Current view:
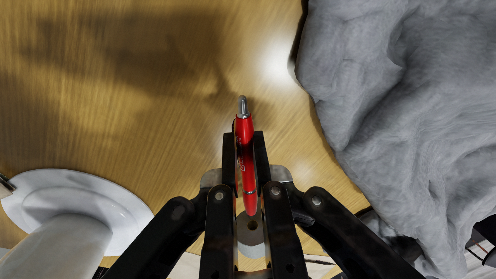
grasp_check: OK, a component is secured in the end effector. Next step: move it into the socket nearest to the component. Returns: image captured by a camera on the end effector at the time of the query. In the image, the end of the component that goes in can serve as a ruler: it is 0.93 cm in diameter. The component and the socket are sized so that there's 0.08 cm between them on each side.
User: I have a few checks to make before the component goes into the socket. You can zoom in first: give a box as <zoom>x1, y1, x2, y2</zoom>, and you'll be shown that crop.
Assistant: <zoom>190, 160, 290, 260</zoom>
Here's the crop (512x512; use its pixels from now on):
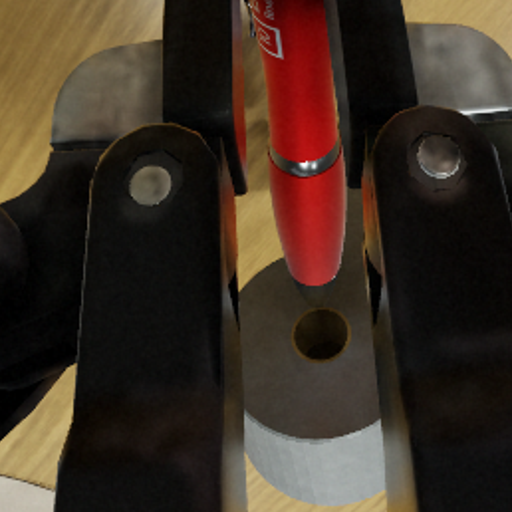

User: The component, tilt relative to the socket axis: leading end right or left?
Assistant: left

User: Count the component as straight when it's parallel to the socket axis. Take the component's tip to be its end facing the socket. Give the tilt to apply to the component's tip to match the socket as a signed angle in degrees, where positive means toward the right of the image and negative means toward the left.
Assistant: +3°

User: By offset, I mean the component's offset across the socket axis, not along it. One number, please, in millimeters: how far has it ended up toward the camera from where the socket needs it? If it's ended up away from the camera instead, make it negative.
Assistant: -4.7 mm

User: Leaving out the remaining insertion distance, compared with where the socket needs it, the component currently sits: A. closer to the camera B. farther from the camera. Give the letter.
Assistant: B

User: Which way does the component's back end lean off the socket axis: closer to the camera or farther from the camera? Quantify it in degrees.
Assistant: 8 degrees closer

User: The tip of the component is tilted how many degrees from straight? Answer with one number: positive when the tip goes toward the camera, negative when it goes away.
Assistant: -8°
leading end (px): (316, 299)
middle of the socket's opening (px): (320, 334)
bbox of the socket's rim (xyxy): [294, 309, 347, 360]
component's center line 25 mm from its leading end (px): (311, 231)
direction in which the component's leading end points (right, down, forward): [0.05, 0.78, 0.62]
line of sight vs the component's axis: 28 degrees
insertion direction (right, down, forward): [0.12, 0.85, 0.51]
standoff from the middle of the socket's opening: 4.6 mm
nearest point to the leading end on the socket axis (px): (318, 320)
